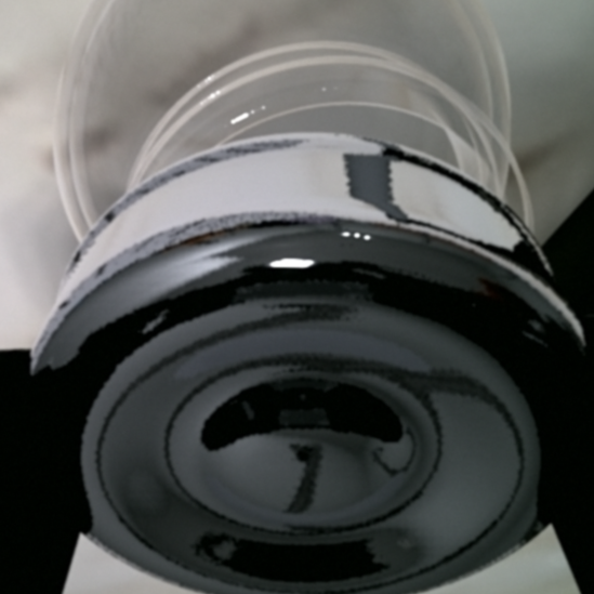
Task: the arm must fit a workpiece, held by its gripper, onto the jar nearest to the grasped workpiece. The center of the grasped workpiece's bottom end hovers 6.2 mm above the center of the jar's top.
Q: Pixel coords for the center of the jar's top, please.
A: [328, 302]

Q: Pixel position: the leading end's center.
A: [300, 372]

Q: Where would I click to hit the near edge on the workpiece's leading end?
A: [228, 140]

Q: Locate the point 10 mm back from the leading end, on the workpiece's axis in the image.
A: [302, 443]

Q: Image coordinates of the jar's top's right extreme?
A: [540, 242]

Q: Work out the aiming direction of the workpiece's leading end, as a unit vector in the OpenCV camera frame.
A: [0.04, -0.62, 0.78]

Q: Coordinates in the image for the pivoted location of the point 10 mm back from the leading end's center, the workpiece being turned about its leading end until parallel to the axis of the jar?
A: [316, 441]

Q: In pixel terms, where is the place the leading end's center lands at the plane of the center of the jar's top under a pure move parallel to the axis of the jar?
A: [292, 338]

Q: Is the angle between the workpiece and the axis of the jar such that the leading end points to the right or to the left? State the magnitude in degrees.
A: 7° right

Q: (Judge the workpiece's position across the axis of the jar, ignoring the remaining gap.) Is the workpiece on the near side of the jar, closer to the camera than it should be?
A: No

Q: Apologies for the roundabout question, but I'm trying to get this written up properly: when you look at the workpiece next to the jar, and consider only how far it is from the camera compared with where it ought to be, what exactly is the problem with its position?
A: It's too far from the camera
